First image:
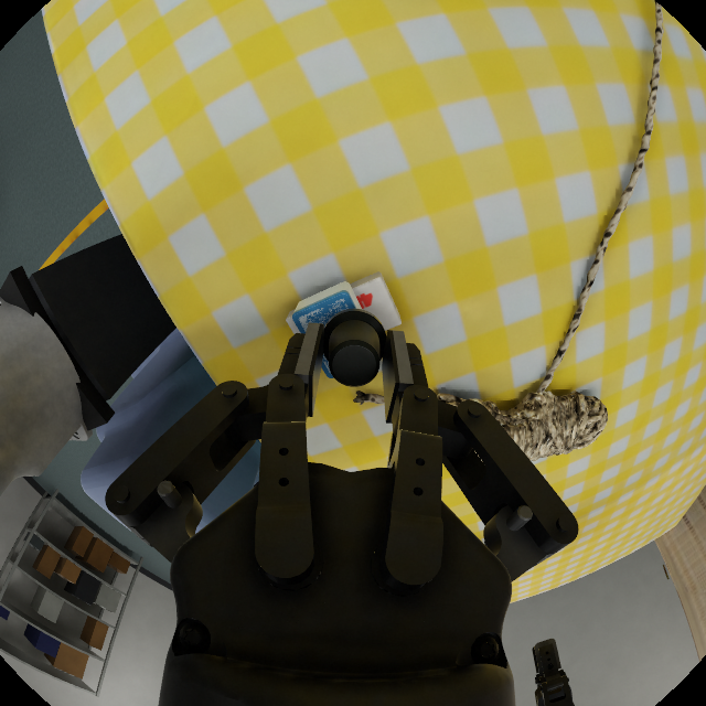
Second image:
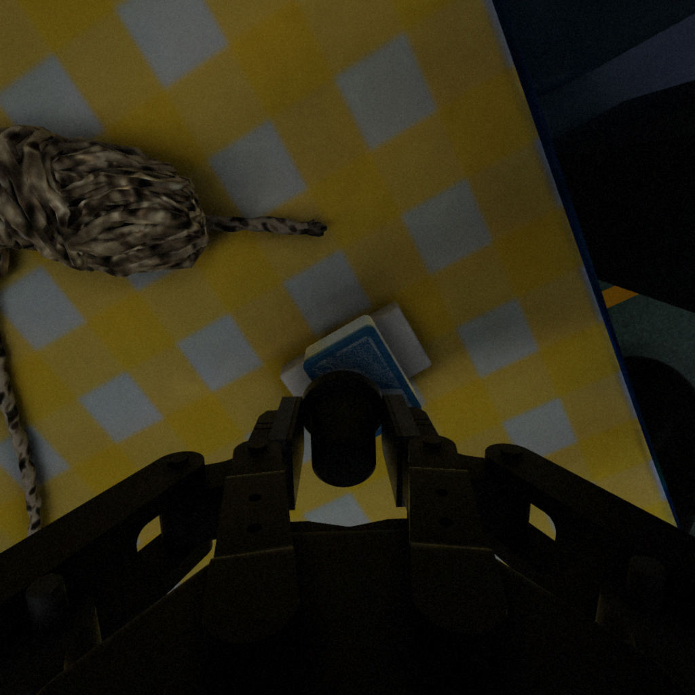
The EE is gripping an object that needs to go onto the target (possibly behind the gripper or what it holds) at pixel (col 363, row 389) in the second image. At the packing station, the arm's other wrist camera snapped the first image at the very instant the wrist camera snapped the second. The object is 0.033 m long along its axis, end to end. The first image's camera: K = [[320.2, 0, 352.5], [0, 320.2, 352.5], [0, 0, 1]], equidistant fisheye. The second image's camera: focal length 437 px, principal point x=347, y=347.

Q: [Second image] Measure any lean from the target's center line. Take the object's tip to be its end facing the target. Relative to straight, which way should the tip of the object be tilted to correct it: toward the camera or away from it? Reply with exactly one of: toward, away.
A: away
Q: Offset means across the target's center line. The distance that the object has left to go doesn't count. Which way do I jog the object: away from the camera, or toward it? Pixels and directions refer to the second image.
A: toward
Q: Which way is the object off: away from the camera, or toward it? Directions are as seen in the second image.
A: away
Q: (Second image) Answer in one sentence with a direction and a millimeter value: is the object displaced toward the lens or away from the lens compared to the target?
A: It is displaced 3 mm away from the lens.
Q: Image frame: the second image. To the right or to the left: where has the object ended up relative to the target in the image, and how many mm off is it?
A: To the left, 9 mm
